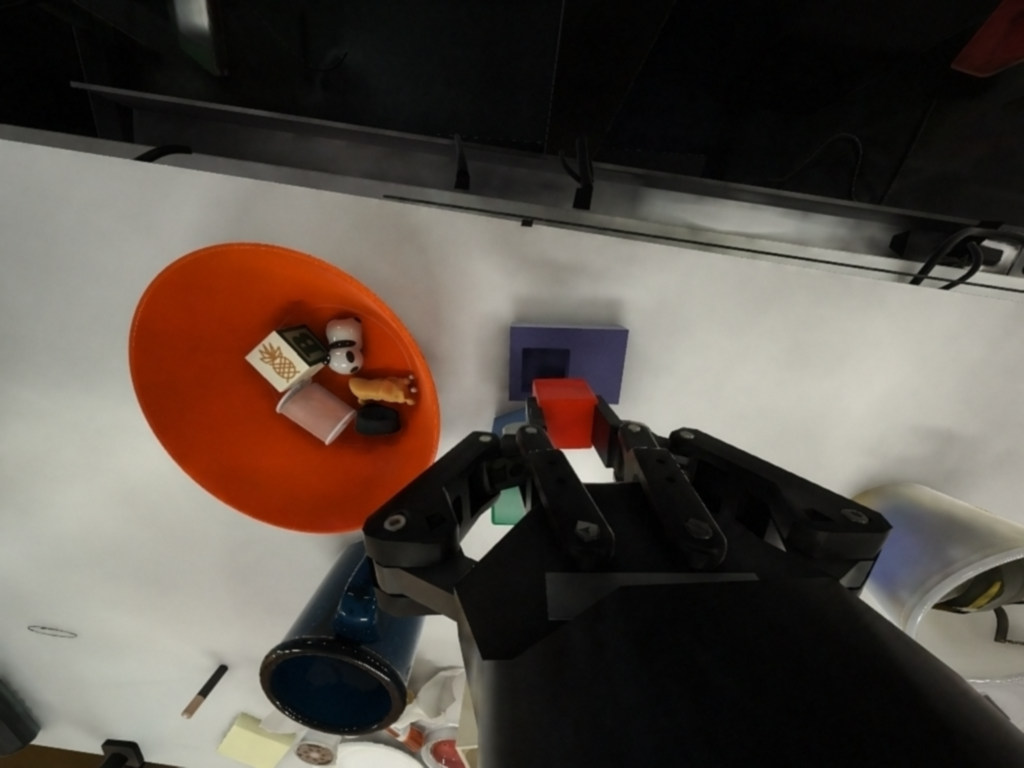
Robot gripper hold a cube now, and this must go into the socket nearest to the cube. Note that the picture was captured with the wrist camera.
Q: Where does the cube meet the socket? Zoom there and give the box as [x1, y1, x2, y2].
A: [500, 310, 630, 440]
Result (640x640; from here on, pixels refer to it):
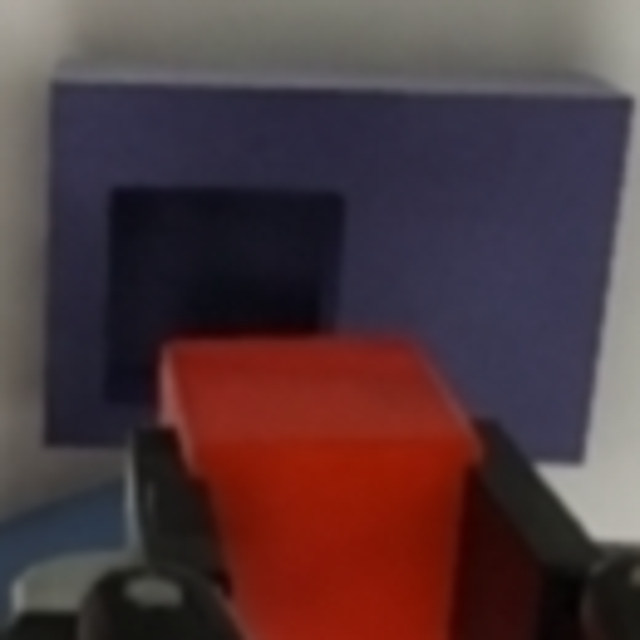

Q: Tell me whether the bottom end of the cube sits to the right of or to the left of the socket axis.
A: right

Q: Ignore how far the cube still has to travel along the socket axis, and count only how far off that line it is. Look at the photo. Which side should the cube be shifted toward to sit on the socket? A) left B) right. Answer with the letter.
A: A

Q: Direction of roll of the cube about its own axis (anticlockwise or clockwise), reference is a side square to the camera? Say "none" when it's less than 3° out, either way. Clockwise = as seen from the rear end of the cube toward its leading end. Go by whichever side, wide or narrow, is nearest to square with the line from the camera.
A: clockwise

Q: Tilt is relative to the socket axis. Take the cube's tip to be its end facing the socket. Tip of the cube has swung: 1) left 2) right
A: 1

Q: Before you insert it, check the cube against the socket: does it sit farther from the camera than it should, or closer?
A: Farther

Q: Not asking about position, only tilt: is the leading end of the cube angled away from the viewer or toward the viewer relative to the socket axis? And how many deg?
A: toward, 4.4°

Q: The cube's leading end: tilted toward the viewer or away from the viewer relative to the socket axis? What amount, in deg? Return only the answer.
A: toward, 4.4°
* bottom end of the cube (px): (282, 448)
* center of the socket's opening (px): (221, 300)
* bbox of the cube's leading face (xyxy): [155, 333, 415, 557]
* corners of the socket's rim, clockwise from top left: (108, 184), (347, 191), (329, 412), (101, 404)
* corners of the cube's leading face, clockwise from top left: (161, 336), (415, 333), (395, 554), (155, 557)
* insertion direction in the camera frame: [0.05, -0.32, 0.95]
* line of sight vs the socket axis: 16.8°
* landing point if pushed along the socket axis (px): (264, 373)
